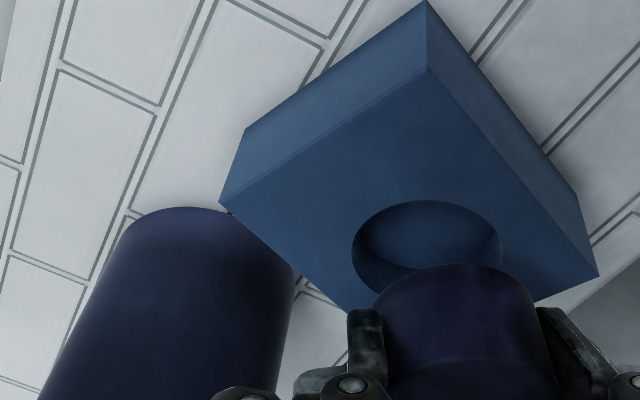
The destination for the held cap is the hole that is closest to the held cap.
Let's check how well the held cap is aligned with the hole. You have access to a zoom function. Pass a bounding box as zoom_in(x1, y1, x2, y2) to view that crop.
zoom_in(260, 70, 590, 400)
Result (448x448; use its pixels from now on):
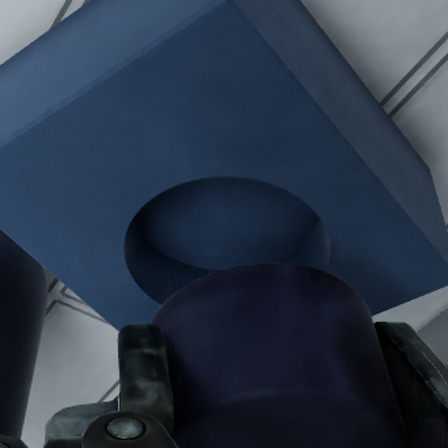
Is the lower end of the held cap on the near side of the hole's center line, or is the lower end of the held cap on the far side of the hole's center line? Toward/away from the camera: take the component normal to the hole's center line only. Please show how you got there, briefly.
Leading end at (257, 334), hole at (225, 254)
Gap along the axis ≈ 22.5 mm
Pushed straight in, it lands at (253, 251)
Its miss has a component of 3.0 px to the near side
Scale that way ≈ 3.37 px/mm
Offset = 3.0 / 3.37 = 0.9 mm
=> near side
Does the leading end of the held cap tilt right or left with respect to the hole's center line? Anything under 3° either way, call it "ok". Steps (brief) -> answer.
Leading end at (257, 334)
20 mm back along its center line: (273, 426)
If it were straight, that would be at (260, 423)
The difference has a component of 12.5 px right
At about 5.84 px/mm, that's 12.5 / 5.84 = 2.1 mm
Its back end leans asin(2.1 / 20) = 6° that way, so its leading end points left
=> left
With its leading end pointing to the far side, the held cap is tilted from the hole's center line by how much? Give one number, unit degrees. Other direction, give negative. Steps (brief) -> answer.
If it were straight, the held cap would be seen about 50° from end-on
It's seen about 53° from end-on
Its back end leans 53 - 50 = 3° to the far side, so its leading end points to the near side
=> -3
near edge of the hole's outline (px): (222, 176)
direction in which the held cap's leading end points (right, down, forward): [0.01, -0.67, 0.74]
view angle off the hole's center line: 45°
